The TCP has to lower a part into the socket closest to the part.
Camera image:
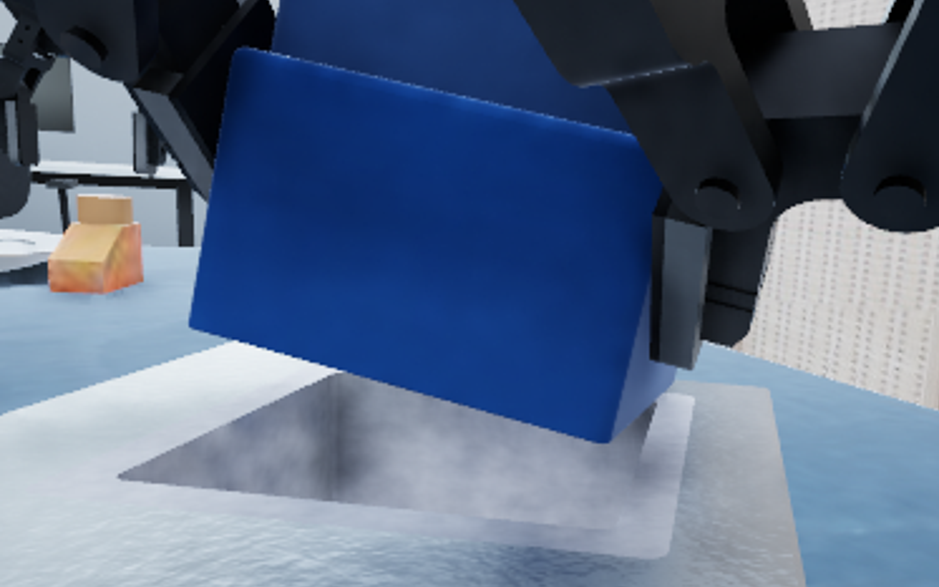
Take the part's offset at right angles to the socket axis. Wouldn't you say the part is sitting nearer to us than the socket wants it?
No
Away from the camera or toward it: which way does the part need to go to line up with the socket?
toward
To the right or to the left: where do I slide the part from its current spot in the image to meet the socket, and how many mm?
To the left, 4.6 mm
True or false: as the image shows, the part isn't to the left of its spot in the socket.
True
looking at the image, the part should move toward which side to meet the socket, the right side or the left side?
the left side
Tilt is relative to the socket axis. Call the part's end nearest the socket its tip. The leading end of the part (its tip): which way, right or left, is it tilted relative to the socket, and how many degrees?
Left, 10°
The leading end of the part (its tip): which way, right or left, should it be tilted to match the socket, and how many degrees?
Right, 10°
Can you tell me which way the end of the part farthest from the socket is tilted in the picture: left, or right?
Right
